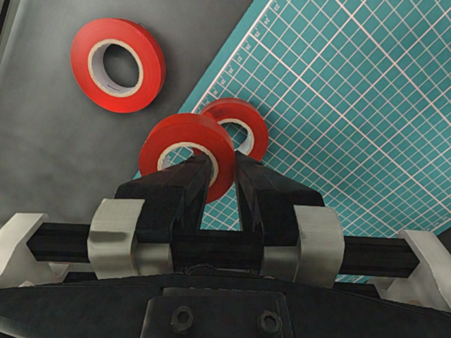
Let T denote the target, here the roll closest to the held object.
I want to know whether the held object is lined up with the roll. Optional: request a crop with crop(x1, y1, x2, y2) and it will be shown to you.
crop(90, 30, 330, 270)
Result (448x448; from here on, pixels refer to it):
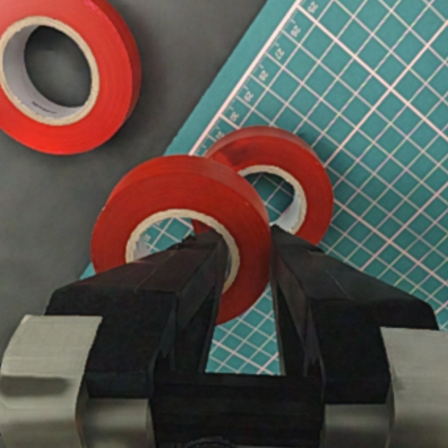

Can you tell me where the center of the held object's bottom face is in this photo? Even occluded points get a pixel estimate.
(188, 234)

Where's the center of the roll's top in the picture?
(260, 209)

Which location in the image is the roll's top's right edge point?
(333, 214)

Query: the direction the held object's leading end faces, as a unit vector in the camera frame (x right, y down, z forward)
[-0.03, -0.51, 0.86]

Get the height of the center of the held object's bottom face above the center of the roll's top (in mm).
27 mm

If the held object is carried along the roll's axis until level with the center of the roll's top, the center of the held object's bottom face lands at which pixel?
(194, 204)

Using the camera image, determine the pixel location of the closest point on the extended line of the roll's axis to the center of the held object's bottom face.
(263, 239)

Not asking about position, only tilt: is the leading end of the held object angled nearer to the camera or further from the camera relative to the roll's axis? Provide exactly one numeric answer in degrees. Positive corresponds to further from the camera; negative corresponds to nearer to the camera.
-1

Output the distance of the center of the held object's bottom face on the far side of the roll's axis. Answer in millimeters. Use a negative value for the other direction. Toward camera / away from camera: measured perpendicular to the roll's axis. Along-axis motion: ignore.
0
